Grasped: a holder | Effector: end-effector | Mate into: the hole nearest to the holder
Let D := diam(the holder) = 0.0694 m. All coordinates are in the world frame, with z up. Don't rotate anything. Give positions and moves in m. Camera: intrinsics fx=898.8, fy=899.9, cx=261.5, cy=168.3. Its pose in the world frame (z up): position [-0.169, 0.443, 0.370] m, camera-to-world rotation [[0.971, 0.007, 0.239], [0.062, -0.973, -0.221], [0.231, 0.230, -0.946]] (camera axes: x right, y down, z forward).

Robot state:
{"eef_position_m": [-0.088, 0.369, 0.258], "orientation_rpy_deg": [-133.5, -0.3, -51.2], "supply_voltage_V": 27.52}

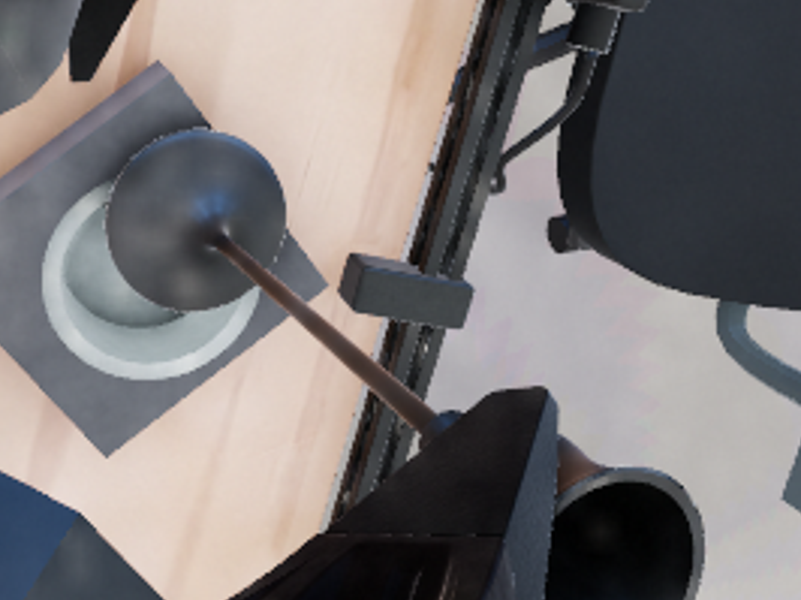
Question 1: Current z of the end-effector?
0.258 m
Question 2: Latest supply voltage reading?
27.52 V
